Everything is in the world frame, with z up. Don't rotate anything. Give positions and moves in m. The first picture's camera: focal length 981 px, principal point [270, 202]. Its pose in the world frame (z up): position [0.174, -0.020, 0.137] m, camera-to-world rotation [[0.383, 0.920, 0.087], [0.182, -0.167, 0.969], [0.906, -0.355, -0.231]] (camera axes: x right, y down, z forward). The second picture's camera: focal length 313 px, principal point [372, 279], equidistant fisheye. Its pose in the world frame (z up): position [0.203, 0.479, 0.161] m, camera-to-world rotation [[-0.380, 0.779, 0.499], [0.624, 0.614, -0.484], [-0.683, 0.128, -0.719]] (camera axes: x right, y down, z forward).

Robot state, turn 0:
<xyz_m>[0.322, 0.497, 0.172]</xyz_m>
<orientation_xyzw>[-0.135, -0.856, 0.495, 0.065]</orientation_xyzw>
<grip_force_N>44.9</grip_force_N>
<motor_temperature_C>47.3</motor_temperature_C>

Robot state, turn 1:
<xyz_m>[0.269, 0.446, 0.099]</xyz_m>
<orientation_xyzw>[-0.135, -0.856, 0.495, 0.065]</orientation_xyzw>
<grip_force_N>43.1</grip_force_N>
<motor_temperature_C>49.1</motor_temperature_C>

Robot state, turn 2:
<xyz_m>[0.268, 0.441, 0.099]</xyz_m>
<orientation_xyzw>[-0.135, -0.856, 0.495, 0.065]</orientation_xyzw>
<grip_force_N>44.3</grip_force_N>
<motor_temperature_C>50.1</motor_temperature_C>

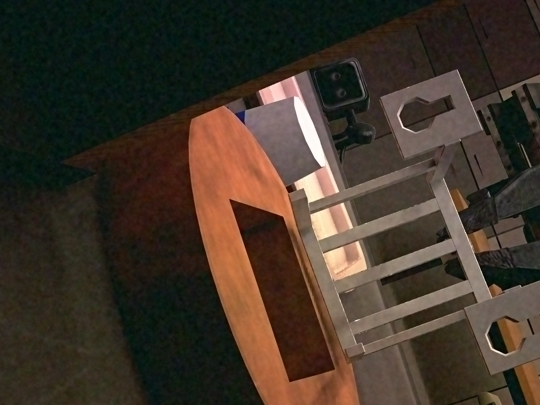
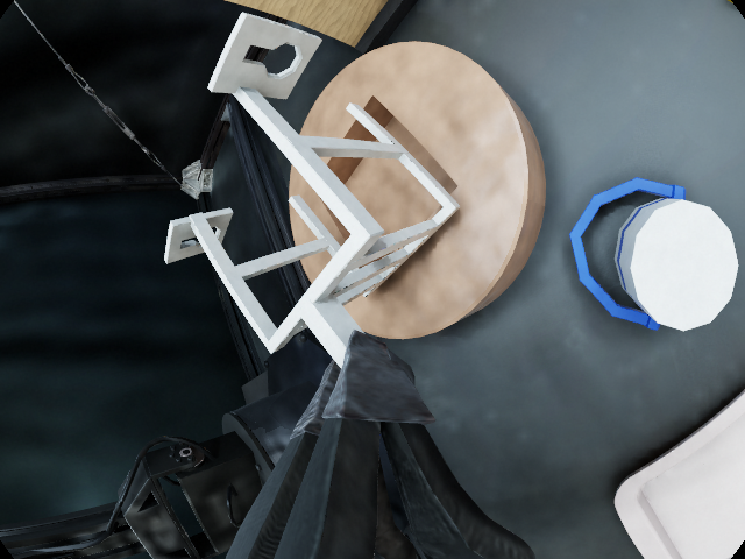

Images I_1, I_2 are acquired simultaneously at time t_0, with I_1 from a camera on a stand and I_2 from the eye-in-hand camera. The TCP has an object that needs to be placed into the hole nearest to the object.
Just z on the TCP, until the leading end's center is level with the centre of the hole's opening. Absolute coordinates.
[0.268, 0.441, 0.088]
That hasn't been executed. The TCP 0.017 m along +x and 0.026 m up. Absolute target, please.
[0.285, 0.441, 0.125]
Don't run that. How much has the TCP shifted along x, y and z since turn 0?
[-0.054, -0.056, -0.073]
